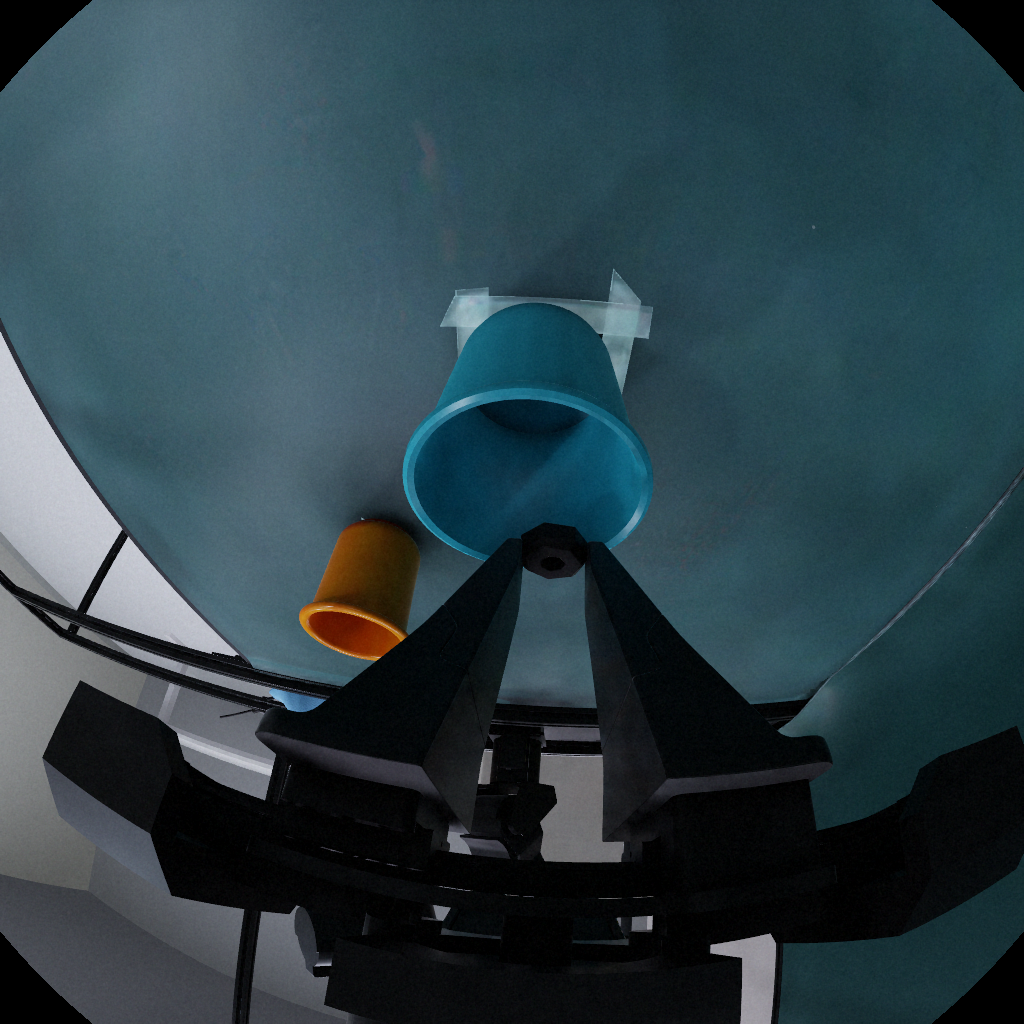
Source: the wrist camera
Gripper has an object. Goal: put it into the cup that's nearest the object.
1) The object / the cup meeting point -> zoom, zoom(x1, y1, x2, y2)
zoom(310, 200, 840, 730)
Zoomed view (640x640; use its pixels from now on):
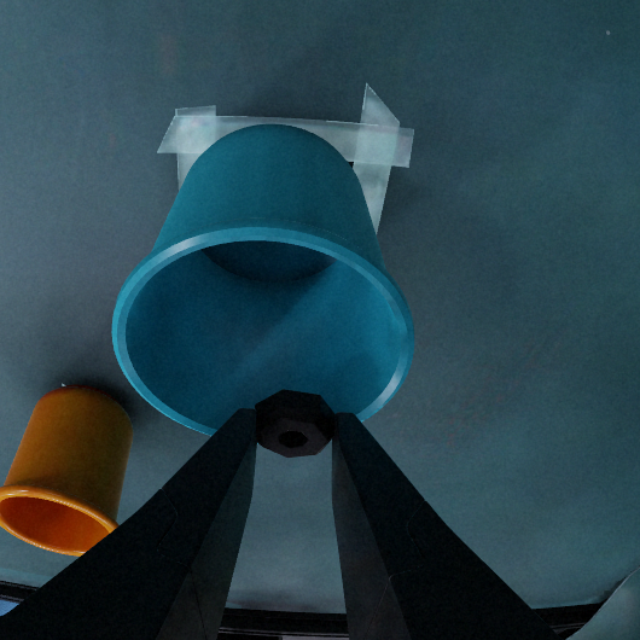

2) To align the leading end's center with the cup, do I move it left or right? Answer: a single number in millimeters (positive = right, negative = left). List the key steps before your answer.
Leading end at [295, 414], cup at [261, 359]
Gap along the axis ≈ 8.4 mm
Pushed straight in, it lands at [295, 386]
Its miss has a component of 35.4 px right
Scale that way ≈ 4.38 px/mm
Offset = 35.4 / 4.38 = 8.1 mm
Answer: -8.1

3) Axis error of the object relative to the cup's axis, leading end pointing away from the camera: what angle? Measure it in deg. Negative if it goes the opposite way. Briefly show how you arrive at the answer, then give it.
If it were straight, the object would be seen about 52° from end-on
It's seen about 52° from end-on
Its tail end leans 52 - 52 = 0°
Answer: 0

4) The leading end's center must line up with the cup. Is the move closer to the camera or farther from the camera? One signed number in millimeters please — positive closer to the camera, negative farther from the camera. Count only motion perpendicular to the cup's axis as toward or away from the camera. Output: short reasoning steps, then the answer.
Leading end at [295, 414], cup at [261, 359]
Gap along the axis ≈ 8.4 mm
Pushed straight in, it lands at [295, 386]
Its miss has a component of 25.4 px farther from the camera
Scale that way ≈ 2.95 px/mm
Offset = 25.4 / 2.95 = 8.6 mm
Answer: 8.6

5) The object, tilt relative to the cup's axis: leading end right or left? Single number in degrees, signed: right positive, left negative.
2

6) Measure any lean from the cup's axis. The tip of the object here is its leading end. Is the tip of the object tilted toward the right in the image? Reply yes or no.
yes

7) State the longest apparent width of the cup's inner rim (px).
282 px

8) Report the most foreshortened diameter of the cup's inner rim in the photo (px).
199 px

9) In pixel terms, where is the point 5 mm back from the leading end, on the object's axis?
[293, 432]

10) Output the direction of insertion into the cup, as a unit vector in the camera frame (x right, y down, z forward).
[0.08, -0.74, 0.66]

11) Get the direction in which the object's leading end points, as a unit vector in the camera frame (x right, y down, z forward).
[0.12, -0.75, 0.66]

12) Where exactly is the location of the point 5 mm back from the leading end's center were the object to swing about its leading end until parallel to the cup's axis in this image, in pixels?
[294, 432]
